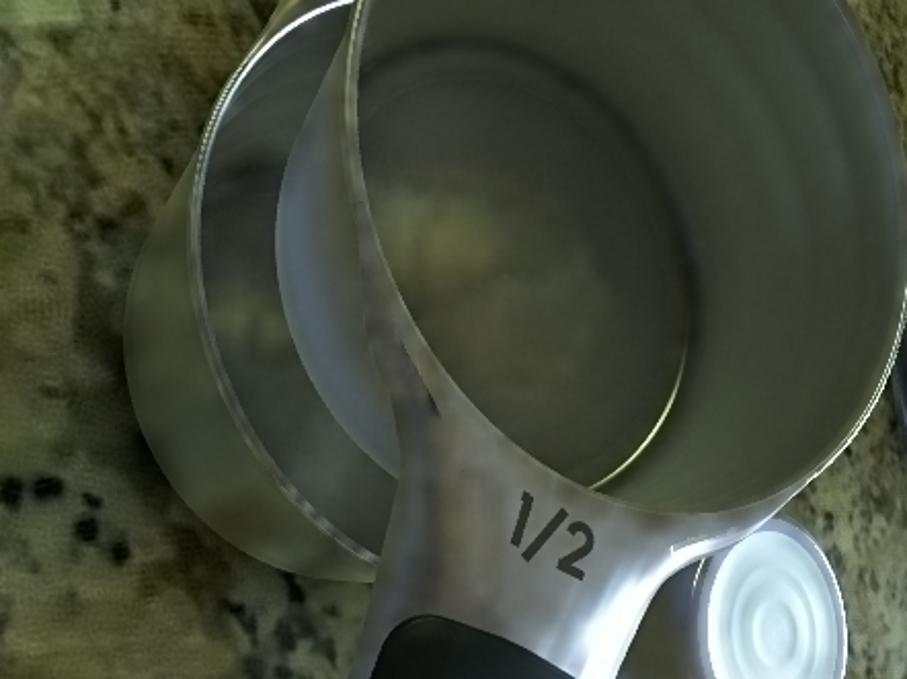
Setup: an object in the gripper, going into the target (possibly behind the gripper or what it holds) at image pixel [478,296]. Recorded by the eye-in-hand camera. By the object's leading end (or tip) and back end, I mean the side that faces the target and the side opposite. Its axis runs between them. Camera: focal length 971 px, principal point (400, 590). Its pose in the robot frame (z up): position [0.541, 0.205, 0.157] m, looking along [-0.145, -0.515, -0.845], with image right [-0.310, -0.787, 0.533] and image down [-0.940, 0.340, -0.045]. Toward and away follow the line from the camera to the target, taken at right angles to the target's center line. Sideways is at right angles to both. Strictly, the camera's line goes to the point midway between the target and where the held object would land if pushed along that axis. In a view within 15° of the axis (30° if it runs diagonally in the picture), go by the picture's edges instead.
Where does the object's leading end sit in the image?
(503, 282)
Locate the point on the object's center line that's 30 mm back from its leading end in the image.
(642, 193)
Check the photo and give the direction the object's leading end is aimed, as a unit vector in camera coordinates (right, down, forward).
[-0.40, 0.03, 0.91]
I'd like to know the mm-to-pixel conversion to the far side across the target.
5.3
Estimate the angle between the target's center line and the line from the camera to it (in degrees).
41°
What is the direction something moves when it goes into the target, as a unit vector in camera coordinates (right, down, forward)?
[-0.53, 0.05, 0.85]
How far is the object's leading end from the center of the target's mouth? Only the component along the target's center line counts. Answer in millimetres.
7.3 mm
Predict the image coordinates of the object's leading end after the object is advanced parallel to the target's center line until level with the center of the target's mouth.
(471, 298)
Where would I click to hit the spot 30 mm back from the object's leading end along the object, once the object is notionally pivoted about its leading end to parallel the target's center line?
(672, 197)
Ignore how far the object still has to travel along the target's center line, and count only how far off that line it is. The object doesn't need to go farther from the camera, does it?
Yes, it does.
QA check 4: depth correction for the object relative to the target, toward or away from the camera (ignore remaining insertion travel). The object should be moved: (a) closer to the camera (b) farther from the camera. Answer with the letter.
b
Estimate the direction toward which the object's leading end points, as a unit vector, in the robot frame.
[-0.04, -0.14, -0.99]
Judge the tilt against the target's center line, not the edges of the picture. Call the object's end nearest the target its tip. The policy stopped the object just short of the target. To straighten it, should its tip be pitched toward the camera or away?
Its tip should be pitched toward the camera.
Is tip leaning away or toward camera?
away
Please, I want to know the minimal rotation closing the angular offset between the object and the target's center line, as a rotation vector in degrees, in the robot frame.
[8, -2, 0]
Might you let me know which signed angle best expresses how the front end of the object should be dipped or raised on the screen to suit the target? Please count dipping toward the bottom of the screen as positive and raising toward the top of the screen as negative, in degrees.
-4°
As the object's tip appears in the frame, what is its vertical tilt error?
Tip tilted down
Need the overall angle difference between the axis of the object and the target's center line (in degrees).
8°
